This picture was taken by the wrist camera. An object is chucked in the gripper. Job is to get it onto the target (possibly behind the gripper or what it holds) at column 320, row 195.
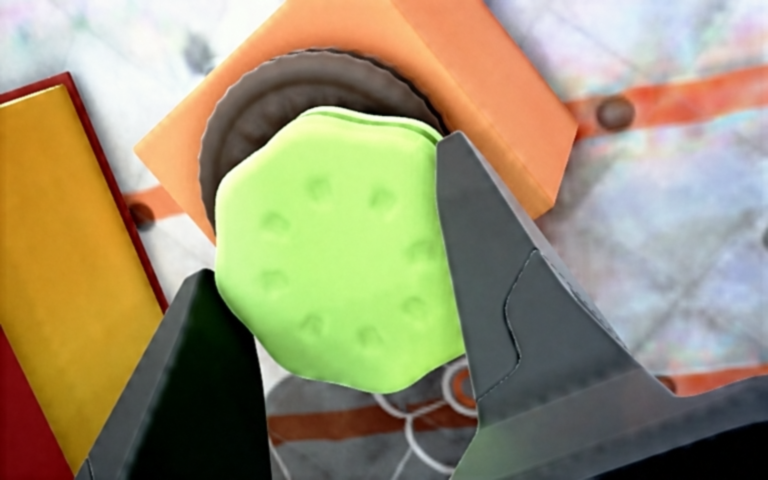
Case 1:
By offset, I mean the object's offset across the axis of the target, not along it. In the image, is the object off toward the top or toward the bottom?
Bottom

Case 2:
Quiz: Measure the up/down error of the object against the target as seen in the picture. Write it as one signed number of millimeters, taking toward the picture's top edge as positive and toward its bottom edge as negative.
-4.2 mm

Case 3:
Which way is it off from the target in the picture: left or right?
Right

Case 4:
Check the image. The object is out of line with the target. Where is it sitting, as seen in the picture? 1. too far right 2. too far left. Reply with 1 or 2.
1

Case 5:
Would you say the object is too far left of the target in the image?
No
